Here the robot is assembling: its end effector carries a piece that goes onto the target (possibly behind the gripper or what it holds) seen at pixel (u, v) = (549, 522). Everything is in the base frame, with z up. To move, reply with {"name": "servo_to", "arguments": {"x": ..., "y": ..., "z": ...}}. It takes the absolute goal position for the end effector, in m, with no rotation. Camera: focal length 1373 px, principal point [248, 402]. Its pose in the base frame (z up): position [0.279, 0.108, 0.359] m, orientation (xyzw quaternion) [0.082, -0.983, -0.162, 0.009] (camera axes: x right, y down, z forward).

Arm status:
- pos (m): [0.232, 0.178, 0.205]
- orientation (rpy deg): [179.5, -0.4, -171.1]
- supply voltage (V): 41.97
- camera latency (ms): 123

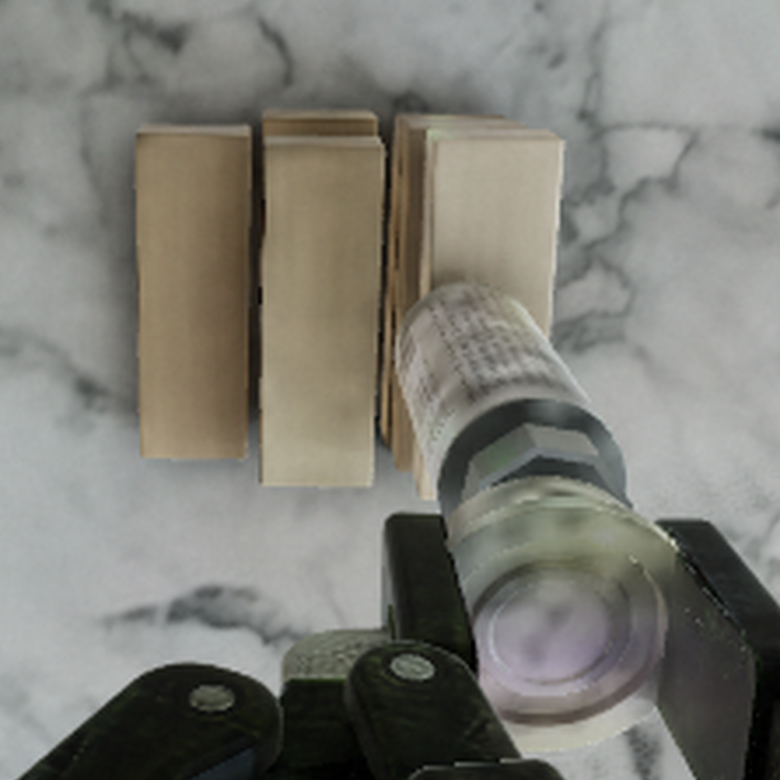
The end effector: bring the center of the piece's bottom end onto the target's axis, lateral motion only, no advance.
{"name": "servo_to", "arguments": {"x": 0.225, "y": 0.180, "z": 0.205}}
